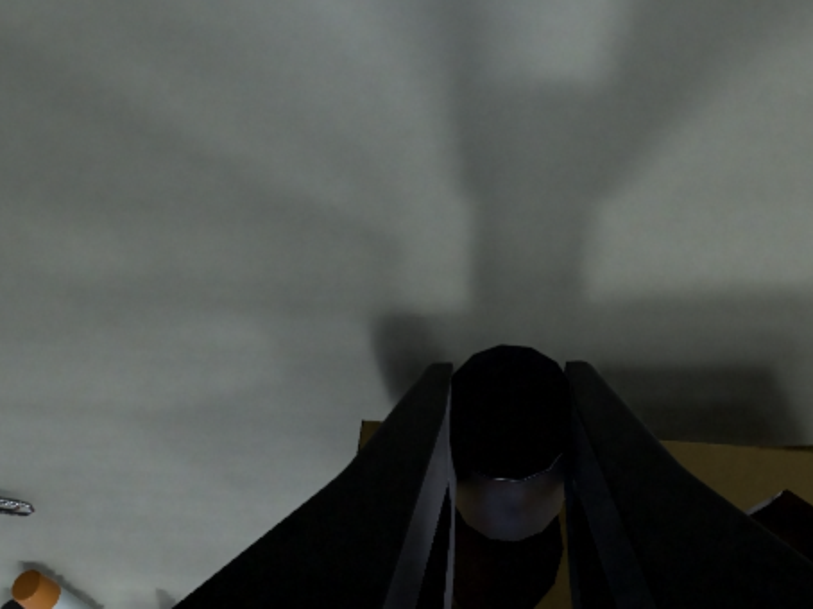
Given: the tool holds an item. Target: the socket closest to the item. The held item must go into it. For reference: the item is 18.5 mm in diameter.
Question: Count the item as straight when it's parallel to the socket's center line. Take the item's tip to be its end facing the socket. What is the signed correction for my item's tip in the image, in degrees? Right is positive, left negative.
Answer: 6°
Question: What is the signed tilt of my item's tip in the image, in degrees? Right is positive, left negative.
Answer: -6°
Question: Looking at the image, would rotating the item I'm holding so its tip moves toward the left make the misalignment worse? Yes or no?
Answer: Yes
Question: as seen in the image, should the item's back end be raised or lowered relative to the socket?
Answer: it should be lowered.
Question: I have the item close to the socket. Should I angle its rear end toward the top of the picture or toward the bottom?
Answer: Bottom
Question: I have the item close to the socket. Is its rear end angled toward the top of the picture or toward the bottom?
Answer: Top
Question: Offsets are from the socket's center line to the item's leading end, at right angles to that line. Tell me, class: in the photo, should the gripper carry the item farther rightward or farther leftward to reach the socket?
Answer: It should carry it farther leftward.
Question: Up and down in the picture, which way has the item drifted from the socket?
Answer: Up
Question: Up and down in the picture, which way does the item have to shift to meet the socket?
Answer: Down
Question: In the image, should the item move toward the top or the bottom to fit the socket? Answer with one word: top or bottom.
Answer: bottom
